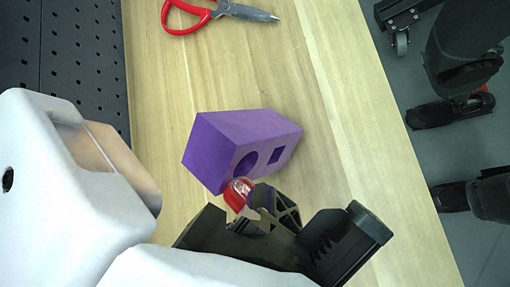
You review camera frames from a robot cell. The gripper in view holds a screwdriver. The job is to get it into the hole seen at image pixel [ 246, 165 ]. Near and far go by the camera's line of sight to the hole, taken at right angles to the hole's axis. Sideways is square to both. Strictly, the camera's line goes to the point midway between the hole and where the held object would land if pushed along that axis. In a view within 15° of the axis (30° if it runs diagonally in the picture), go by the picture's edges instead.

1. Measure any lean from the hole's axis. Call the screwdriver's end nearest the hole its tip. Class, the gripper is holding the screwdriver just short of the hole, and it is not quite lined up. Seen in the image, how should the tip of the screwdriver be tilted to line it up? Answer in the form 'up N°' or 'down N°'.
down 3°

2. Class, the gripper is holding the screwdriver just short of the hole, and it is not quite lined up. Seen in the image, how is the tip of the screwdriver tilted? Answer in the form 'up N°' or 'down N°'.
up 3°

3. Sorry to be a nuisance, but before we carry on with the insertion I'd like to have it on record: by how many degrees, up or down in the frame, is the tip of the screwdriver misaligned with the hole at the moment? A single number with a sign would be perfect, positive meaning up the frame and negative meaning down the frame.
+3°

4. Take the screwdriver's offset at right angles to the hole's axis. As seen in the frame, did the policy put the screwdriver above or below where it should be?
Below

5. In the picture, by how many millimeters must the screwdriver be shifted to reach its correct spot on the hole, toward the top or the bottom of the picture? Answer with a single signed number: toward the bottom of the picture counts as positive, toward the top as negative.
-16 mm

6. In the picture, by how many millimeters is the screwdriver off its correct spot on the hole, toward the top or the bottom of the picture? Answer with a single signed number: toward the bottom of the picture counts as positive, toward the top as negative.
+16 mm
